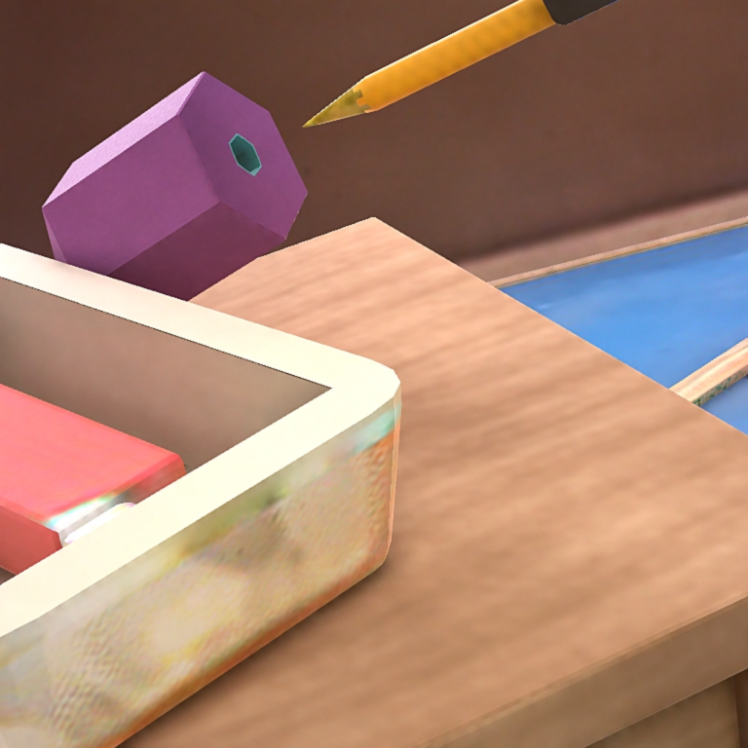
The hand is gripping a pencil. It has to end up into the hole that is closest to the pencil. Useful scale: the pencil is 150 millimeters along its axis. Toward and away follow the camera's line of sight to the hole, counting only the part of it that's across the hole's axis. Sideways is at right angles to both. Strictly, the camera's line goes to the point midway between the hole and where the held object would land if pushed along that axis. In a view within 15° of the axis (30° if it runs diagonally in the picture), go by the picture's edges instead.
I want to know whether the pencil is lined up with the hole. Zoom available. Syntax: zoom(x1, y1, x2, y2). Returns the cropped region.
zoom(150, 0, 440, 290)
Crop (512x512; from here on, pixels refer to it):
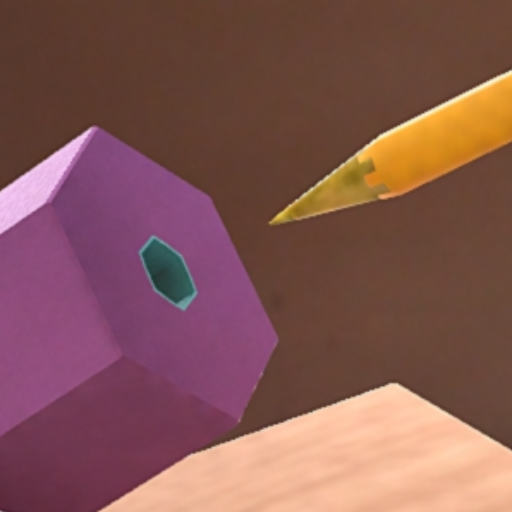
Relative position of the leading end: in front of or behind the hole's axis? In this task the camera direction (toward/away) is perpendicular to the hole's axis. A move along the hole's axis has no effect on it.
In front
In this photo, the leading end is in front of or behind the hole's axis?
In front
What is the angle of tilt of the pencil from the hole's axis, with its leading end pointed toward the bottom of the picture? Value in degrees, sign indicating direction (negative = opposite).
-7
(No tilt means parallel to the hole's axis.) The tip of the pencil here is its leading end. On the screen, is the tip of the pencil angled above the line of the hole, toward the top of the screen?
Yes
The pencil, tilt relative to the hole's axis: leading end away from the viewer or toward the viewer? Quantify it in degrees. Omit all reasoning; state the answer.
6° toward
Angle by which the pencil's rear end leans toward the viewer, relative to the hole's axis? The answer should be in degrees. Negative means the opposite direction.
-6
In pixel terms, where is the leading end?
[269, 224]
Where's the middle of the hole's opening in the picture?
[168, 272]
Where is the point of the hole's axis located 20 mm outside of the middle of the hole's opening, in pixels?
[277, 200]
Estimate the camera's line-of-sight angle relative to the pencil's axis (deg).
68
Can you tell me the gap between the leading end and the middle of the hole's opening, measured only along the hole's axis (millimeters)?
20
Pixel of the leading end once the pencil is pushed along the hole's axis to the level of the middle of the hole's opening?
[160, 295]
